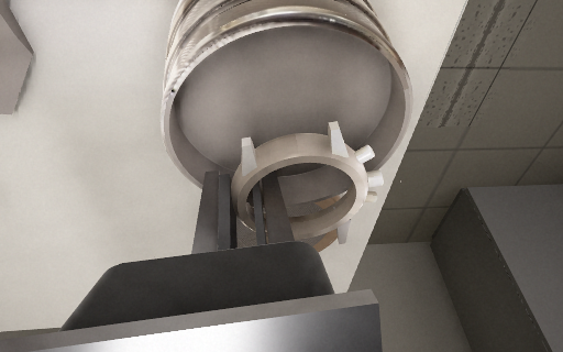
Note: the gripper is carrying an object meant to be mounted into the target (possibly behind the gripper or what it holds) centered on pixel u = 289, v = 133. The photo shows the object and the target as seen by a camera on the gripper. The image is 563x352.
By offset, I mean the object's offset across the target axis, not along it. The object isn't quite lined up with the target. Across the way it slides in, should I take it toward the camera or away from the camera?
toward
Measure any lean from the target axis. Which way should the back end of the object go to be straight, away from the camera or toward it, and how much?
Away from the camera, 2 degrees.
